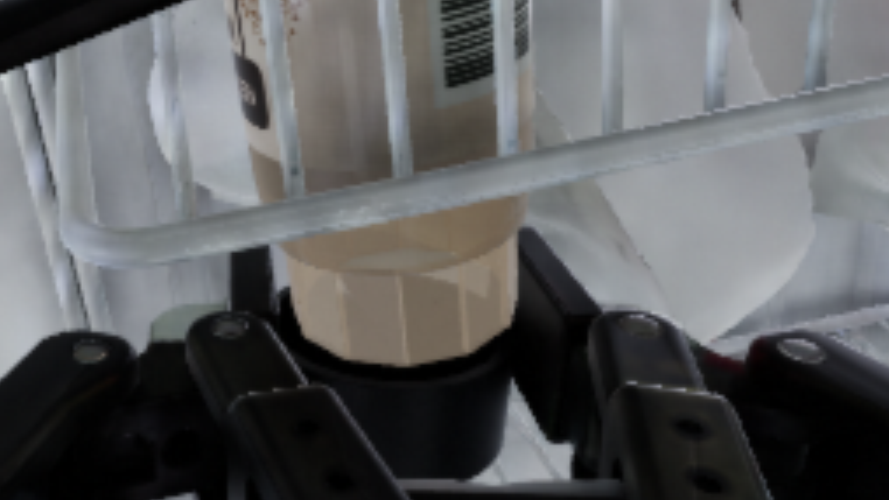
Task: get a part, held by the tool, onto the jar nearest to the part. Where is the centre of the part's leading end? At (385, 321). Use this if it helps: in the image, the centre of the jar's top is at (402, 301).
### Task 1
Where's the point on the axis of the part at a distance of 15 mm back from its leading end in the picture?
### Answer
(380, 395)
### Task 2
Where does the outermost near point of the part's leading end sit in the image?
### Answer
(391, 388)
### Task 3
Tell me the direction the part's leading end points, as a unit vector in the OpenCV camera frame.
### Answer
[0.00, -0.94, -0.33]
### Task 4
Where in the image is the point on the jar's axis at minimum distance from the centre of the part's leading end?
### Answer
(404, 321)
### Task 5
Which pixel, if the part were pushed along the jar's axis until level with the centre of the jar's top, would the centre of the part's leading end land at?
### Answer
(383, 301)
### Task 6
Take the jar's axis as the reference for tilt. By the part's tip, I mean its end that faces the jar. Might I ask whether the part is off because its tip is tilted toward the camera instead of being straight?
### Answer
No
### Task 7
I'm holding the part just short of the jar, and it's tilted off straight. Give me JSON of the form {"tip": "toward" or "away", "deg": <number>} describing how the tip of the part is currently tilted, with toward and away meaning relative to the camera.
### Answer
{"tip": "away", "deg": 6}
